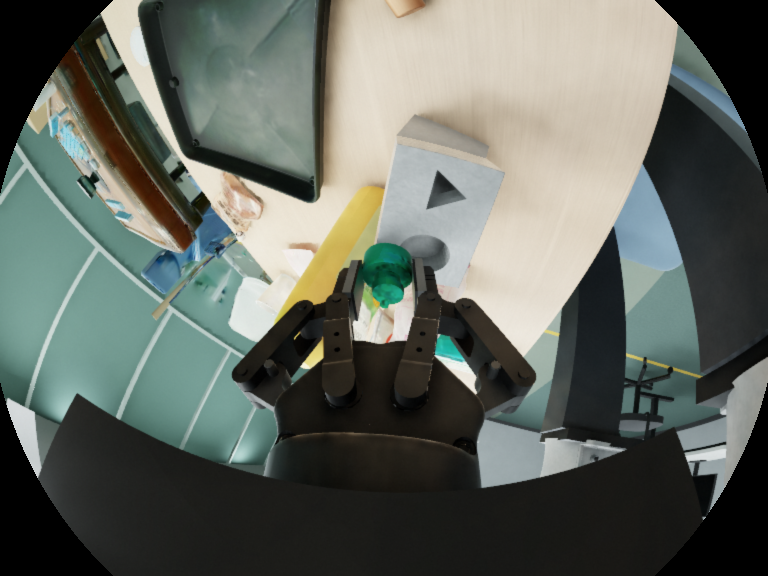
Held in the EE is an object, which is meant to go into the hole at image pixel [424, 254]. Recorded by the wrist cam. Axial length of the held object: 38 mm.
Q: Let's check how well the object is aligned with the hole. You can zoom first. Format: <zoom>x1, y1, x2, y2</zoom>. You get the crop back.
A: <zoom>280, 190, 490, 400</zoom>
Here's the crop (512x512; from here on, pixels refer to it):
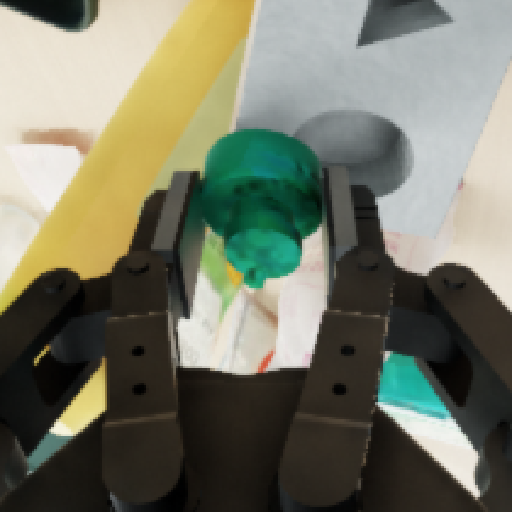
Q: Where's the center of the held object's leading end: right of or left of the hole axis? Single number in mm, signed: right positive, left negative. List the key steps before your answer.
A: Leading end at (263, 170), hole at (352, 157)
Gap along the axis ≈ 8.8 mm
Pushed straight in, it lands at (264, 154)
Its miss has a component of 87.5 px left
Scale that way ≈ 3.25 px/mm
Offset = 87.5 / 3.25 = 26.9 mm
So: -26.9
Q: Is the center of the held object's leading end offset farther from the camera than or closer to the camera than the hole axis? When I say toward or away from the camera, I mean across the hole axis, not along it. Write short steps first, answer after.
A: Leading end at (263, 170), hole at (352, 157)
Gap along the axis ≈ 8.8 mm
Pushed straight in, it lands at (264, 154)
Its miss has a component of 9.6 px closer to the camera
Scale that way ≈ 2.75 px/mm
Offset = 9.6 / 2.75 = 3.5 mm
So: Closer
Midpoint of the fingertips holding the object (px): (261, 209)
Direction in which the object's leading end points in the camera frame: [0.02, -0.67, 0.74]
